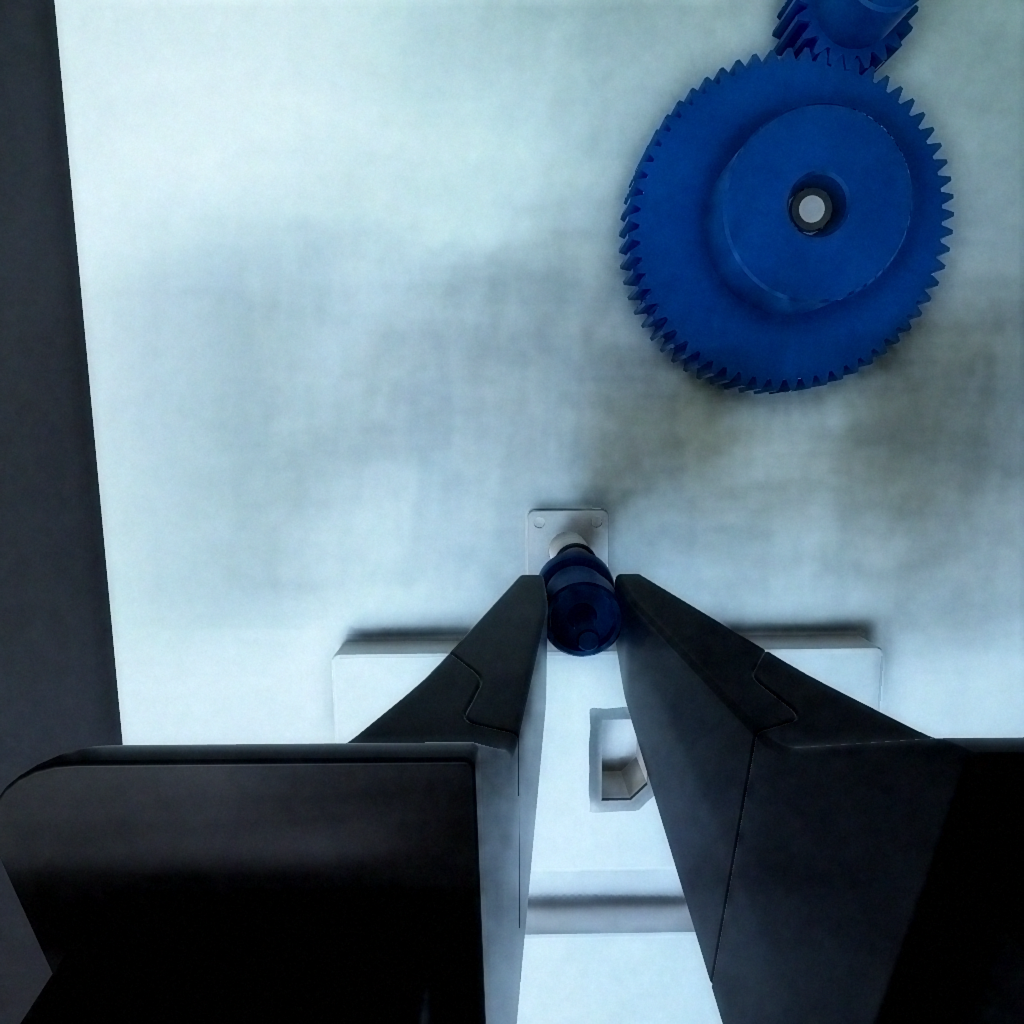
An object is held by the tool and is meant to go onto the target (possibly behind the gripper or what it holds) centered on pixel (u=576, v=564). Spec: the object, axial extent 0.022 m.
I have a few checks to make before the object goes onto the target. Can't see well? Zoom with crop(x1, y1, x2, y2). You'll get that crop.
crop(470, 540, 610, 680)
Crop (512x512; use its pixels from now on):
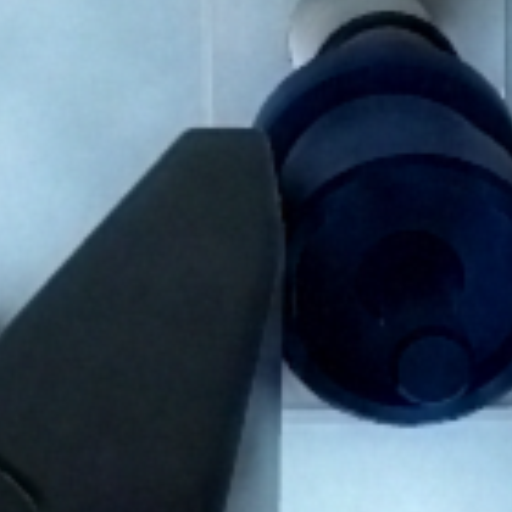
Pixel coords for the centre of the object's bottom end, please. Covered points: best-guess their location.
(381, 171)
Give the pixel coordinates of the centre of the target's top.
(387, 91)
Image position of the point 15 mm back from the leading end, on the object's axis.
(414, 294)
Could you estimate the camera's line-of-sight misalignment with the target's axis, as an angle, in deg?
14
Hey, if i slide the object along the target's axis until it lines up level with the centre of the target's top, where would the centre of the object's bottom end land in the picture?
(377, 162)
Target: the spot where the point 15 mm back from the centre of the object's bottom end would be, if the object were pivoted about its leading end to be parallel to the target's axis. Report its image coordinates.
(418, 251)
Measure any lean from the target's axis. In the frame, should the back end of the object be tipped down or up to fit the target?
up
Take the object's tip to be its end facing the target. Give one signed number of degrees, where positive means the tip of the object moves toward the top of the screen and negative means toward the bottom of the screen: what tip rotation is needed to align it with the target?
-8
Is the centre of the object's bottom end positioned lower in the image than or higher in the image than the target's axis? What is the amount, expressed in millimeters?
3.8 mm lower
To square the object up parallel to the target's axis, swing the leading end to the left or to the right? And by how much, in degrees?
1° left
